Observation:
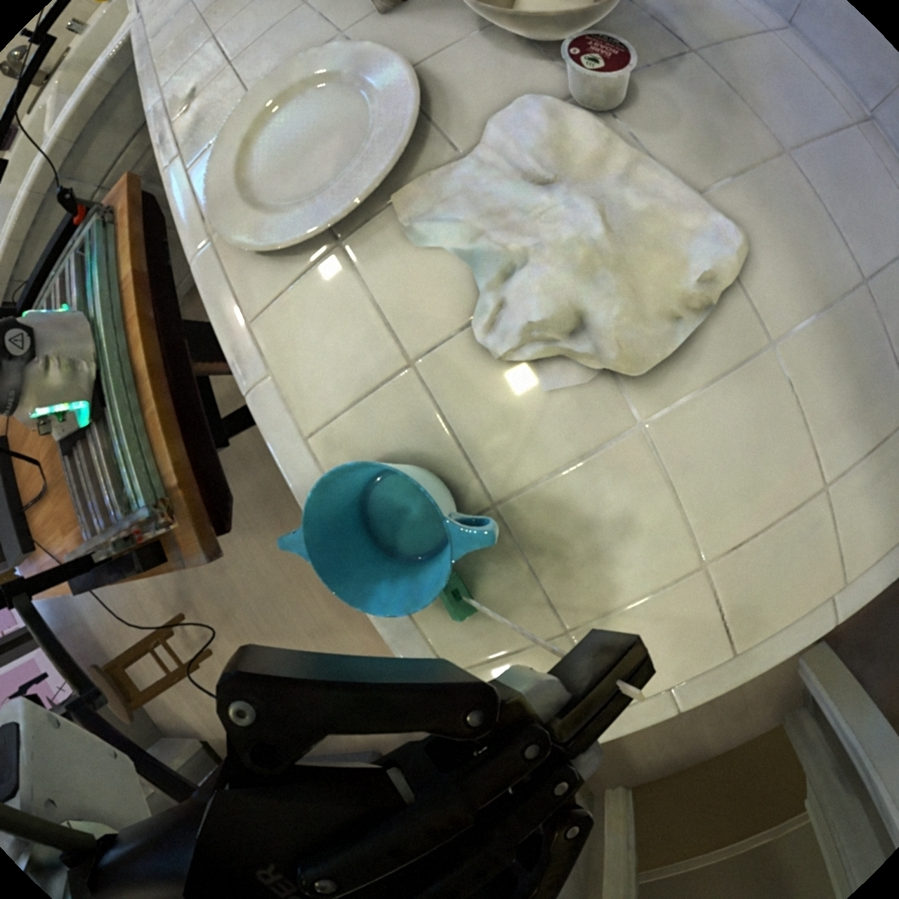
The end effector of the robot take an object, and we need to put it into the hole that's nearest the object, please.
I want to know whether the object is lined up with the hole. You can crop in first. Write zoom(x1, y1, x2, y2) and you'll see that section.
zoom(400, 550, 500, 650)
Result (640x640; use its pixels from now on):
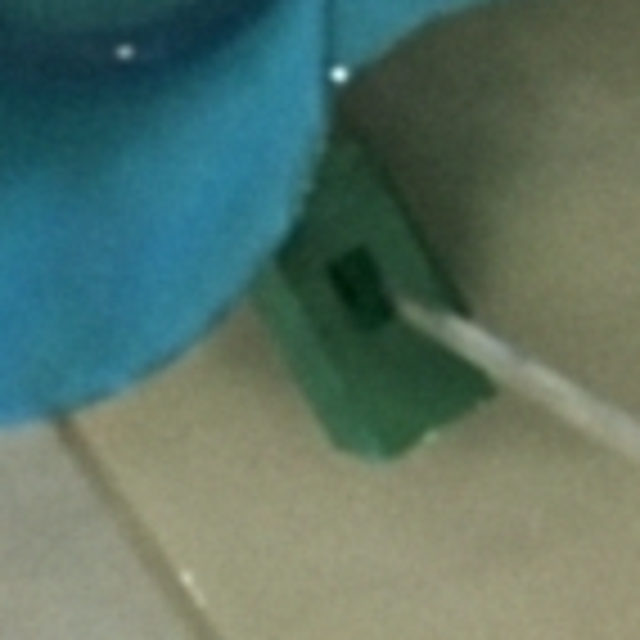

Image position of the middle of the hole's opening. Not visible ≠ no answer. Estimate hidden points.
(363, 289)

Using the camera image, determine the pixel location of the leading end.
(397, 298)

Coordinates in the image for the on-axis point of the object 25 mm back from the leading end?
(467, 342)

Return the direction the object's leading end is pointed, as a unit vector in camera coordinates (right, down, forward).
[-0.23, 0.18, 0.96]

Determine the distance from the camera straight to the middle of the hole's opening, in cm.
27.6 cm

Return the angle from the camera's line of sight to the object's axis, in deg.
17.6

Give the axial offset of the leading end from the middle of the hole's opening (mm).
5.4

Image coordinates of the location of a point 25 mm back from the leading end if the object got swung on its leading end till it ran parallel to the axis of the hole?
(492, 312)

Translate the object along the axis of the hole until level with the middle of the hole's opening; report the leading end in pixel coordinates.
(378, 295)

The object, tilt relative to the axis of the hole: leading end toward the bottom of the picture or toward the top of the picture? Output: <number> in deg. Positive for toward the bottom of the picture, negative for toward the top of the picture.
-7.0

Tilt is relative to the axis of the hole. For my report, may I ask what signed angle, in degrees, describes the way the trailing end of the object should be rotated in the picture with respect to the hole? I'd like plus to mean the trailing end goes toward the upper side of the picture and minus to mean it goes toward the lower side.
+7.0°

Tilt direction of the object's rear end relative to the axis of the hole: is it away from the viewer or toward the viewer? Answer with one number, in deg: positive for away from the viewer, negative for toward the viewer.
-4.5

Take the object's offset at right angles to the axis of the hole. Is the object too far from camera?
Yes

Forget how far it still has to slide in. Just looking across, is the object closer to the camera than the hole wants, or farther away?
farther away
